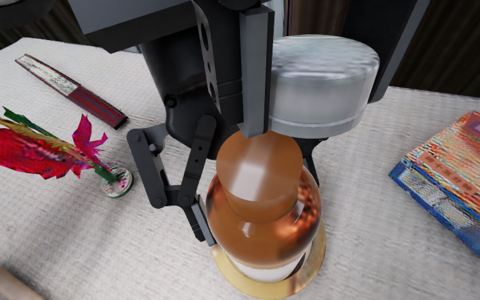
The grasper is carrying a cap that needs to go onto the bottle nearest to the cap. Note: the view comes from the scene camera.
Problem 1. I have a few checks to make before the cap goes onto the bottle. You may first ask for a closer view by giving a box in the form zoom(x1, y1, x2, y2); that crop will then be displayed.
zoom(180, 0, 440, 260)
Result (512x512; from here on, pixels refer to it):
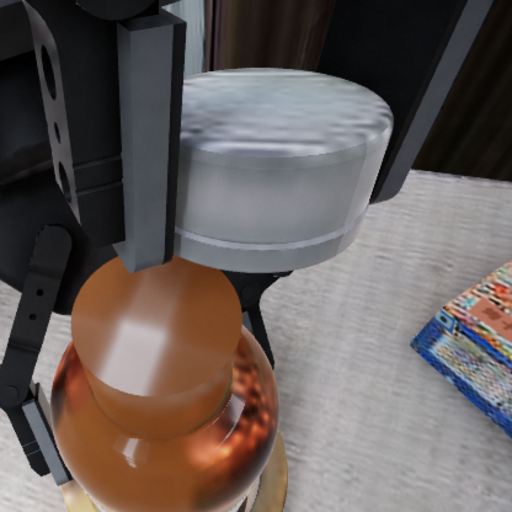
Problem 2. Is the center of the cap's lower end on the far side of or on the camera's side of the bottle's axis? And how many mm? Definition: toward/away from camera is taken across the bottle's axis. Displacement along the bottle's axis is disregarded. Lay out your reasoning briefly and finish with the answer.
Bottom at (243, 206), bottle at (154, 314)
Gap along the axis ≈ 12.4 mm
Pushed straight on, it lands at (237, 247)
Its miss has a component of 68.4 px away from the camera
Scale that way ≈ 3.99 px/mm
Offset = 68.4 / 3.99 = 17.1 mm
Final answer: far side, 17.1 mm
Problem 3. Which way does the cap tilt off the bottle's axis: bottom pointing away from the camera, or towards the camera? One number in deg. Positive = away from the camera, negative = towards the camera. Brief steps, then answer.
Bottom at (243, 206)
10 mm back along its center line: (250, 156)
If it were straight, that would be at (248, 164)
The difference has a component of 10.4 px away from the camera
At about 3.95 px/mm, that's 10.4 / 3.95 = 2.6 mm
Its tail end leans asin(2.6 / 10) = 15° that way, so its bottom points towards the camera
Final answer: -15
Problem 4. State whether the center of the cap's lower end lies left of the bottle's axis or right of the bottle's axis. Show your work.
Bottom at (243, 206), bottle at (154, 314)
Gap along the axis ≈ 12.4 mm
Pushed straight on, it lands at (237, 247)
Its miss has a component of 82.0 px right
Scale that way ≈ 4.93 px/mm
Offset = 82.0 / 4.93 = 16.6 mm
Final answer: right
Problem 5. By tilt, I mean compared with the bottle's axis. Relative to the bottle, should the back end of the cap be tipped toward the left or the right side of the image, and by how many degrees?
Toward the left side, 2 degrees
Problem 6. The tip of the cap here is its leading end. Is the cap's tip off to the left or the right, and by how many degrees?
The left, 2°
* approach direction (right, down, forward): [0.14, 0.54, 0.83]
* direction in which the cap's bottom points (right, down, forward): [0.06, 0.74, 0.67]
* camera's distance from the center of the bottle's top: 8.9 cm
